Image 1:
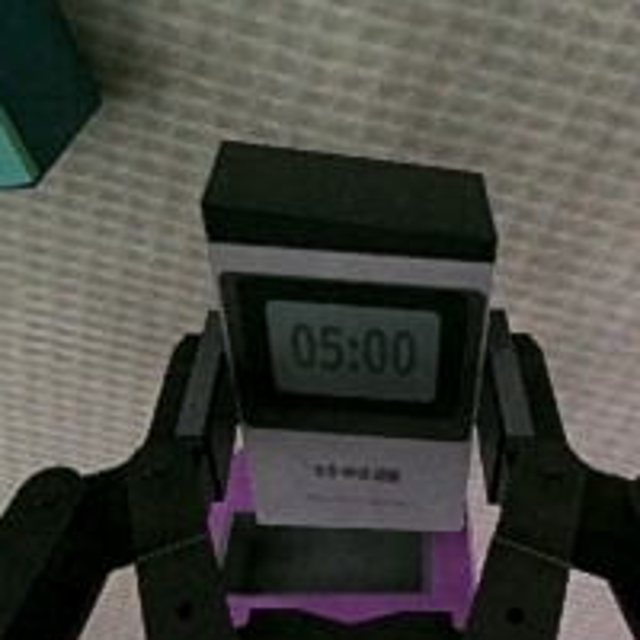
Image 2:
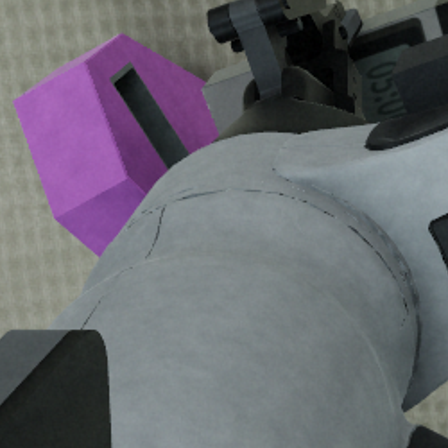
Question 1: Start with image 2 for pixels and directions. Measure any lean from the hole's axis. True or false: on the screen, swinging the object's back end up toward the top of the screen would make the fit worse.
False
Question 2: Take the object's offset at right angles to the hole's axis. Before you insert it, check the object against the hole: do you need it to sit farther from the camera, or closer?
Closer
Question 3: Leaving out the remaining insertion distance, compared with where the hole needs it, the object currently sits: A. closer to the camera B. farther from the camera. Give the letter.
B
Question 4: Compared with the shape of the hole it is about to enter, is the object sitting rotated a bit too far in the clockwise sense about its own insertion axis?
No
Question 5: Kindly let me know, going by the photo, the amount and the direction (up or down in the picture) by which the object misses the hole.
Down, 14 mm
